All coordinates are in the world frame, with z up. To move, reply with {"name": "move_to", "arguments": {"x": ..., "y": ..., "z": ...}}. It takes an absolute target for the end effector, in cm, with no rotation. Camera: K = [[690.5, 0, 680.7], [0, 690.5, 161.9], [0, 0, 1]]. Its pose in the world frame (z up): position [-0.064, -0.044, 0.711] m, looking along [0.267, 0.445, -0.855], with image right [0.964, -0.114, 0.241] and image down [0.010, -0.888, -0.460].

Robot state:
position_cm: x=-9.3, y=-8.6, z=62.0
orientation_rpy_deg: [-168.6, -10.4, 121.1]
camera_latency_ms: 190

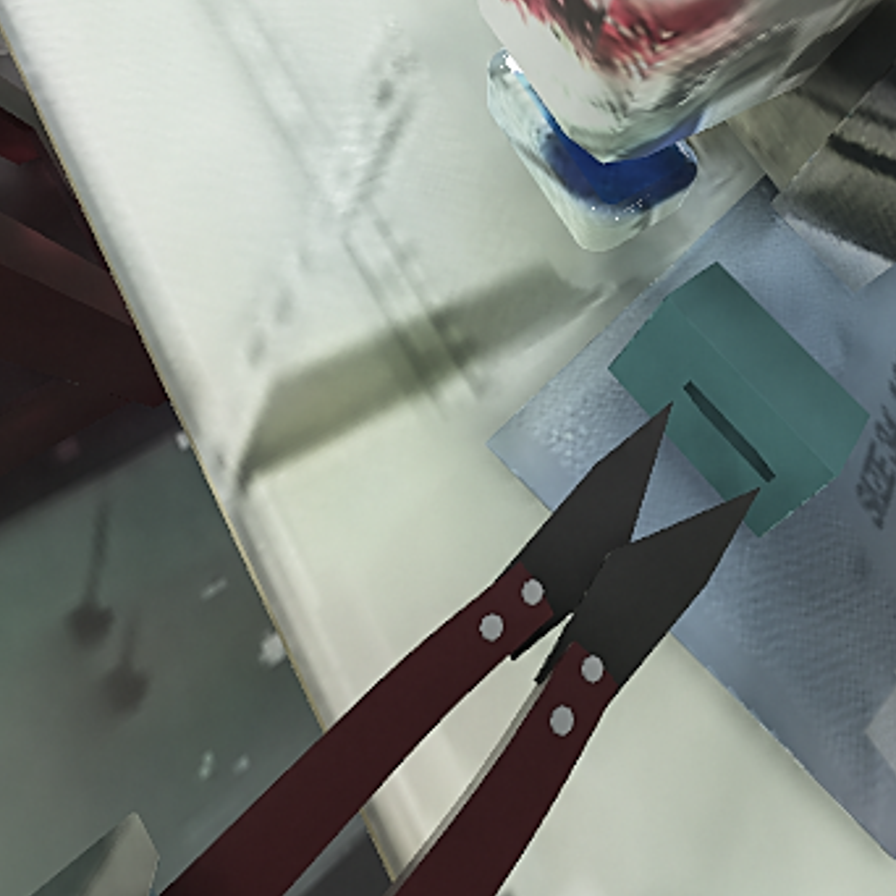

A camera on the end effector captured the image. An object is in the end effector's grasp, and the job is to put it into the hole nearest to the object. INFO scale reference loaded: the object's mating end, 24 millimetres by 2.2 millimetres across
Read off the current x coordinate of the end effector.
-9.3 cm

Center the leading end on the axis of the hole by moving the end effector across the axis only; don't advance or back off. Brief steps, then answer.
Now at x=-9.3, y=-8.6, z=62.0
Move by x=-0.2, y=-0.3, z=-0.6
x: -9.3 - 0.2 = -9.5
y: -8.6 - 0.3 = -8.9
z: 62.0 - 0.6 = 61.4
So: {"name": "move_to", "arguments": {"x": -9.5, "y": -8.9, "z": 61.4}}

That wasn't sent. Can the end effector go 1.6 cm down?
{"name": "move_to", "arguments": {"x": -9.3, "y": -8.6, "z": 60.4}}
